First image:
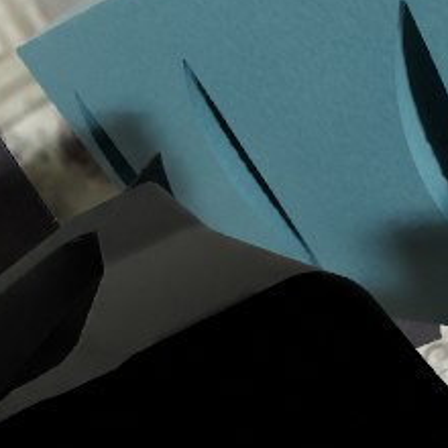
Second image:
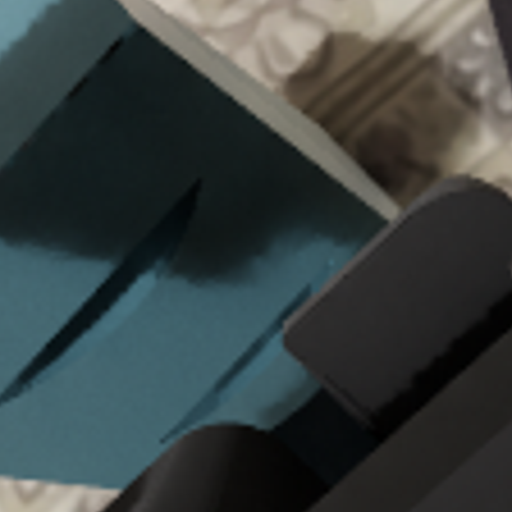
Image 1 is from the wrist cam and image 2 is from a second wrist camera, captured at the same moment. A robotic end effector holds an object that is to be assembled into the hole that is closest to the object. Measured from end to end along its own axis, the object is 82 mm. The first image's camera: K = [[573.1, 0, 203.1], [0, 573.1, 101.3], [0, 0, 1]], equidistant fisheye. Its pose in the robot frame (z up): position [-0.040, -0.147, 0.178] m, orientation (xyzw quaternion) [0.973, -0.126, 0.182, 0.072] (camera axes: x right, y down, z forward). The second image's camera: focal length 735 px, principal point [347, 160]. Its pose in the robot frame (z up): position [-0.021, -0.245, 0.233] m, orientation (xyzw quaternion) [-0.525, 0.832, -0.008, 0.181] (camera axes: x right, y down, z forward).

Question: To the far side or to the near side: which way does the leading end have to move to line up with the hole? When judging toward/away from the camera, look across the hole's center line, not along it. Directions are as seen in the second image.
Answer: far side
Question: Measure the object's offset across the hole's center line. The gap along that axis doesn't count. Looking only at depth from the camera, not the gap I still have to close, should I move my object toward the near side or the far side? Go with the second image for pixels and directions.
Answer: Toward the far side.
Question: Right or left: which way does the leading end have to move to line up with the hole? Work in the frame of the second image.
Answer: left
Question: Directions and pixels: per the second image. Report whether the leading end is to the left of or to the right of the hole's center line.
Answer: right
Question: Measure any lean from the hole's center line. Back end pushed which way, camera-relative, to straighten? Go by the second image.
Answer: Away from the camera.
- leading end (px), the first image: [222, 258]
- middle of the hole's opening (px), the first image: [245, 178]
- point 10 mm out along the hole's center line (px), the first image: [214, 215]
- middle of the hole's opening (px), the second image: [258, 356]
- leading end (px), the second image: [319, 375]
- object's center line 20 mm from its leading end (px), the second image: [366, 451]
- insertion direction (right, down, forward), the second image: [-0.54, -0.53, 0.65]
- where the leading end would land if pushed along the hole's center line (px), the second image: [287, 331]
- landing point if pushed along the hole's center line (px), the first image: [260, 208]
